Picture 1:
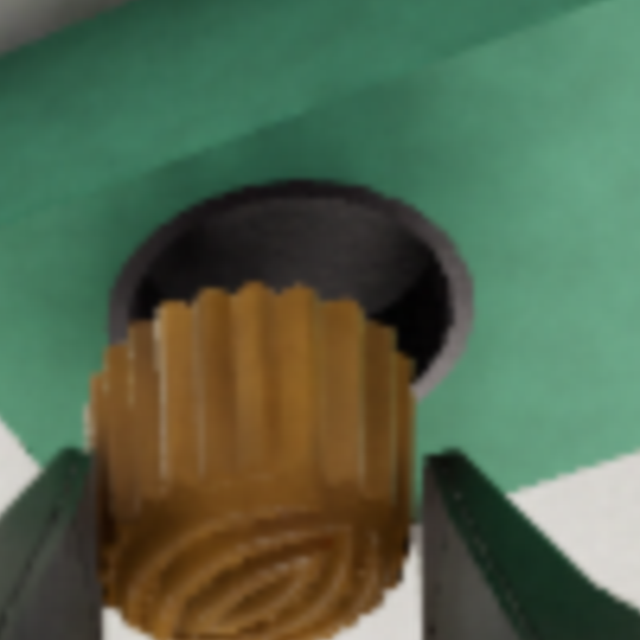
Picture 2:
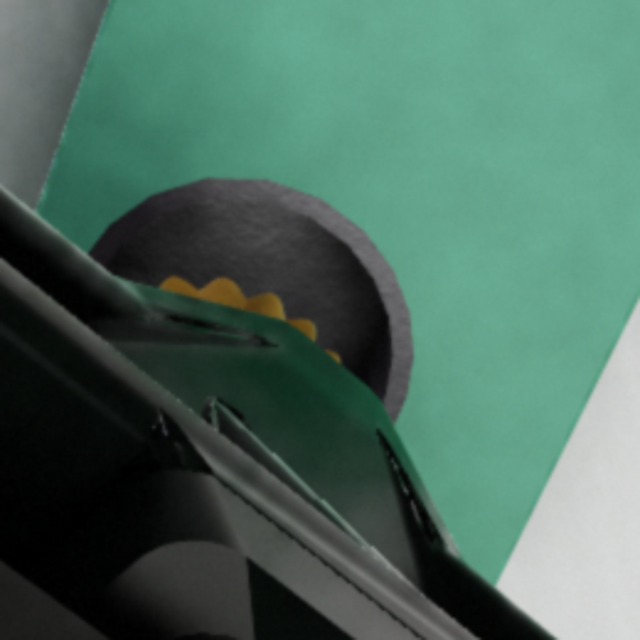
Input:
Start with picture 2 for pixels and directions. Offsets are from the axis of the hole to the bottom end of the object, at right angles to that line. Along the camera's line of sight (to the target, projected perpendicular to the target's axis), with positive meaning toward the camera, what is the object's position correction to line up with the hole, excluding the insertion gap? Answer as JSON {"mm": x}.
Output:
{"mm": 3}

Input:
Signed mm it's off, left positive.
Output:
2 mm

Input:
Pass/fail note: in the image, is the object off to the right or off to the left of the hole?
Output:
Off to the left

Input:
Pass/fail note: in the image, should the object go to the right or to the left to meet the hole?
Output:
To the right
